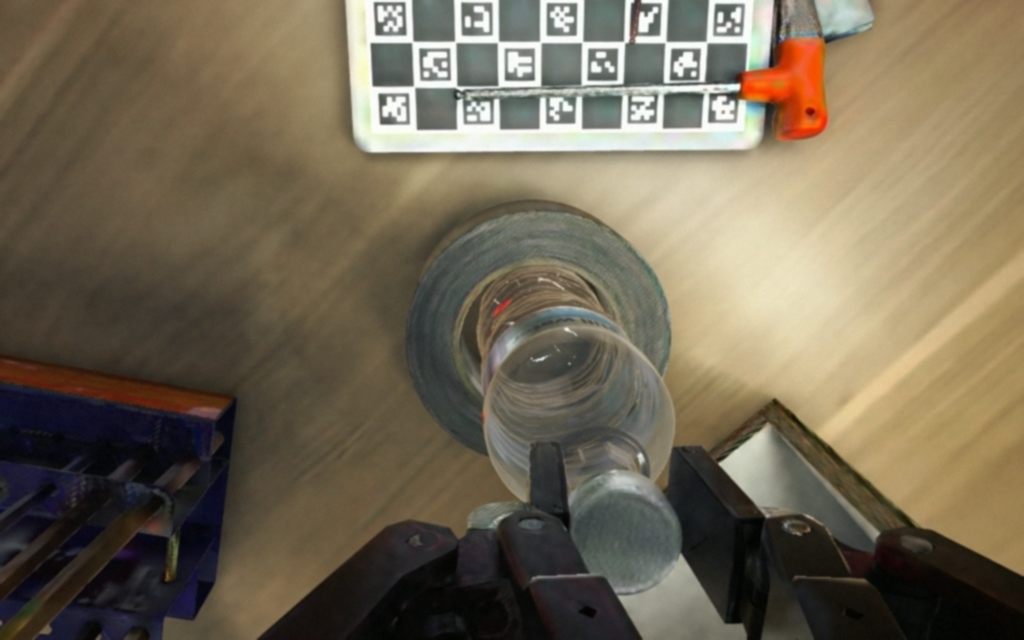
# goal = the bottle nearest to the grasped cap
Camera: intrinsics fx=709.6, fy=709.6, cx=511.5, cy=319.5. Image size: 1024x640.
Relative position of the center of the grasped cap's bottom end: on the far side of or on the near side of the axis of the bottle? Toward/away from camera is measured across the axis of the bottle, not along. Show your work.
Leading end at [616, 522], bottle at [603, 489]
Gap along the axis ≈ 26.5 mm
Pushed straight on, it lands at [597, 469]
Its miss has a component of 20.7 px to the near side
Scale that way ≈ 3.35 px/mm
Offset = 20.7 / 3.35 = 6.2 mm
Answer: Near side
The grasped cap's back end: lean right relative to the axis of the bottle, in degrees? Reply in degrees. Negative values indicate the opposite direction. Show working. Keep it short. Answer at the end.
Leading end at [616, 522]
10 mm back along its center line: [625, 544]
If it were straight, that would be at [625, 546]
The difference has a component of 0.7 px right
At about 4.59 px/mm, that's 0.7 / 4.59 = 0.2 mm
Its back end leans asin(0.2 / 10) = 1° that way, so its leading end points left
Answer: 1
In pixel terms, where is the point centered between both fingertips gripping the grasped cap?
[614, 481]
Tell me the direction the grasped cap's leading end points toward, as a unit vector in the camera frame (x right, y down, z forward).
[-0.05, -0.22, 0.97]
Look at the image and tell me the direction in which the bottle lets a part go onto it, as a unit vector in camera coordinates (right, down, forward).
[-0.05, -0.26, 0.97]
